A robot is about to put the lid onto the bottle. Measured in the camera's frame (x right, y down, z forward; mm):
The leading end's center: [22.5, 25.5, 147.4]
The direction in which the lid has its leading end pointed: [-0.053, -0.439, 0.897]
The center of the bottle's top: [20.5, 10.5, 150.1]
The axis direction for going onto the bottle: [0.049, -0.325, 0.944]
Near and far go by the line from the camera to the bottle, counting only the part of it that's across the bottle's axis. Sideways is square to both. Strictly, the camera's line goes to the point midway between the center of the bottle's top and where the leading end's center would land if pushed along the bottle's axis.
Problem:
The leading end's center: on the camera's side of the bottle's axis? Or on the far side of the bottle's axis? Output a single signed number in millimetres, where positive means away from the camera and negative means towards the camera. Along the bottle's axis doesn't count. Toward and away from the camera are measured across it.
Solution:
13.5
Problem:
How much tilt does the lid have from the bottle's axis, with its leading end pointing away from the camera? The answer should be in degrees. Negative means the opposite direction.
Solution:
-8
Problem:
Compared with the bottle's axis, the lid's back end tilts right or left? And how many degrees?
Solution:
4 degrees right
